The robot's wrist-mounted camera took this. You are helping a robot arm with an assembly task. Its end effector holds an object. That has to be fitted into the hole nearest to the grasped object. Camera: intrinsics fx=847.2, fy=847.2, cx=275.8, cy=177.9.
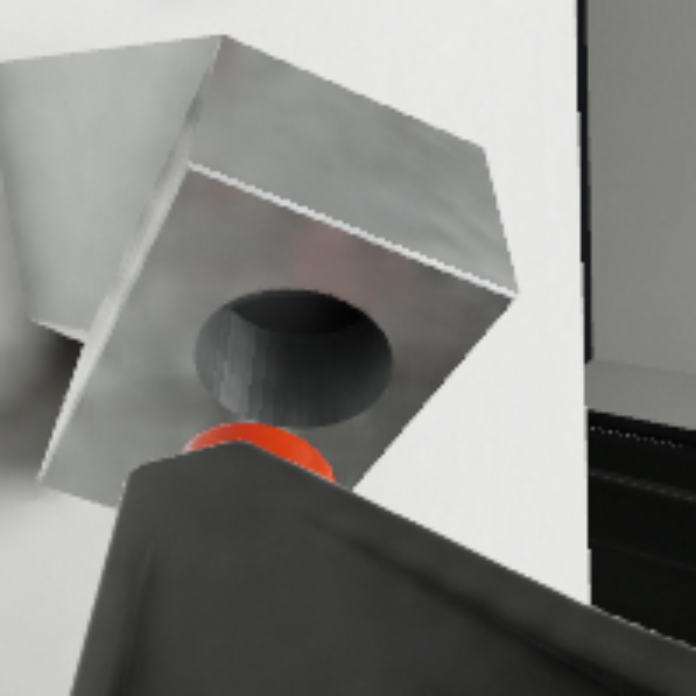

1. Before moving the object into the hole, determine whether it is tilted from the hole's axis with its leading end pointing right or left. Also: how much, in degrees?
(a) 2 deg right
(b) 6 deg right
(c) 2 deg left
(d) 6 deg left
b
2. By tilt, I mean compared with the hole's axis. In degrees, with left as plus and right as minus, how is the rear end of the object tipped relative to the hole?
+6°
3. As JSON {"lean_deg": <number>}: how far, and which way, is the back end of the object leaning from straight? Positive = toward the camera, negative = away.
{"lean_deg": 3}
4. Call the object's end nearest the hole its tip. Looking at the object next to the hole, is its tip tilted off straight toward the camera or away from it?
Its tip is tilted off away from the camera.
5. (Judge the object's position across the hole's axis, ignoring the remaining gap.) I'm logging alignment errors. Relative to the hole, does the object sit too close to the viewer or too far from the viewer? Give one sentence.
It sits too close to the viewer.
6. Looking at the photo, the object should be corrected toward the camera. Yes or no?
No
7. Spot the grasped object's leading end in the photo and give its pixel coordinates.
[257, 477]
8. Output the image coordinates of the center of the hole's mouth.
[292, 363]
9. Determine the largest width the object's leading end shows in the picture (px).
159 px
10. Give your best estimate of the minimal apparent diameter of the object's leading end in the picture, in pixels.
105 px
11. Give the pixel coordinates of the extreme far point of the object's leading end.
[253, 527]
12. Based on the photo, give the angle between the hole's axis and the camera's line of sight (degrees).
47 deg
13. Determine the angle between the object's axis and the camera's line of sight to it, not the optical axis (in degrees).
51 deg
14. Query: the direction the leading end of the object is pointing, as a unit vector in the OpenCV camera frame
[0.17, -0.51, 0.84]
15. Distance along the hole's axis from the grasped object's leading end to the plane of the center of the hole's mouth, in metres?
0.0178 m
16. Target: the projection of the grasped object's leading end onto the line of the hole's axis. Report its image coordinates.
[283, 486]
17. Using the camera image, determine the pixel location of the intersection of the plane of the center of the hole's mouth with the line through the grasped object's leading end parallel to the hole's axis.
[270, 354]
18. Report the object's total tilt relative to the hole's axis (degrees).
7 deg
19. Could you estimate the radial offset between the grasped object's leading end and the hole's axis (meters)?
0.0031 m
